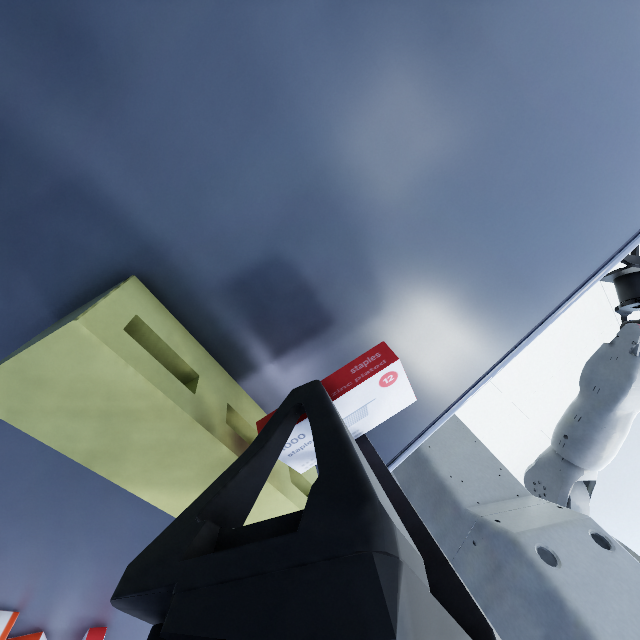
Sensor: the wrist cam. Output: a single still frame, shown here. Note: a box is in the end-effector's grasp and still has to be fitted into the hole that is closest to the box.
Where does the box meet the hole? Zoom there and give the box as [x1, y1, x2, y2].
[150, 320, 420, 590]
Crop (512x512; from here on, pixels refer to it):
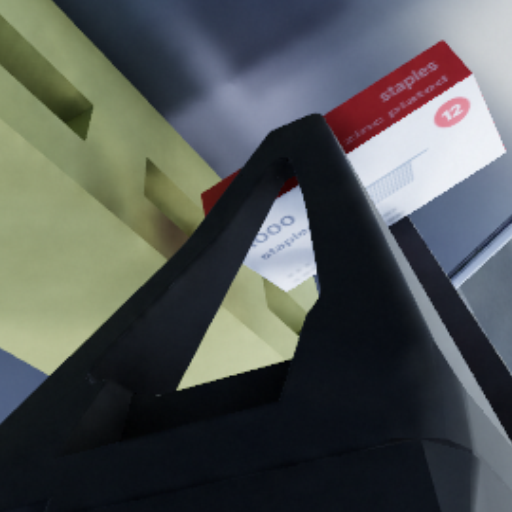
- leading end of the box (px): (245, 245)
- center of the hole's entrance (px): (188, 216)
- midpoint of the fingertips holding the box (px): (341, 174)
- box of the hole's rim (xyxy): [143, 156, 229, 273]
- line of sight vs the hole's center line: 67 degrees
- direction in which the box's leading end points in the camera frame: [-0.84, 0.54, 0.00]
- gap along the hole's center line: 12.0 mm
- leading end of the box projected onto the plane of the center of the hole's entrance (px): (203, 271)
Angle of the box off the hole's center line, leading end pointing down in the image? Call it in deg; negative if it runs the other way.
1
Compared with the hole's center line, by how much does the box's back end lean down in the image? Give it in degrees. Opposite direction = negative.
-1
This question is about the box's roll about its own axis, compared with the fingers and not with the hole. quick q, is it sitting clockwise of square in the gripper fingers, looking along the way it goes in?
no
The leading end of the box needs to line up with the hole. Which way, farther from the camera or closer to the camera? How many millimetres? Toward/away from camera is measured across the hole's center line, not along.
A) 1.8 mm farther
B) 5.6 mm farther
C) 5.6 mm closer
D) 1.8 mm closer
B
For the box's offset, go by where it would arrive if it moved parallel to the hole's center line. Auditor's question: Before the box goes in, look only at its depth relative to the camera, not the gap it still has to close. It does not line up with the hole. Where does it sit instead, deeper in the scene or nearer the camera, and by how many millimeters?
Nearer the camera, 5.6 mm
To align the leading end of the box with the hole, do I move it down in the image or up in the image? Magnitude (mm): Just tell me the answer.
up, 13.4 mm
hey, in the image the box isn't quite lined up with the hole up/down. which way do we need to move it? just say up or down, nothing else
up
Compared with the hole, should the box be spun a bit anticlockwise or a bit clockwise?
clockwise
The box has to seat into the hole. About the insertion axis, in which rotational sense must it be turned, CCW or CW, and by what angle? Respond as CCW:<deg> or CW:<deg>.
CW:10
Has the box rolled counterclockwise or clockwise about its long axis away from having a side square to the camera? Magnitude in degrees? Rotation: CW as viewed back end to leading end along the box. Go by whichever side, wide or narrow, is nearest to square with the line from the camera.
clockwise, 33 degrees
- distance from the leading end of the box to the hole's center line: 14.5 mm
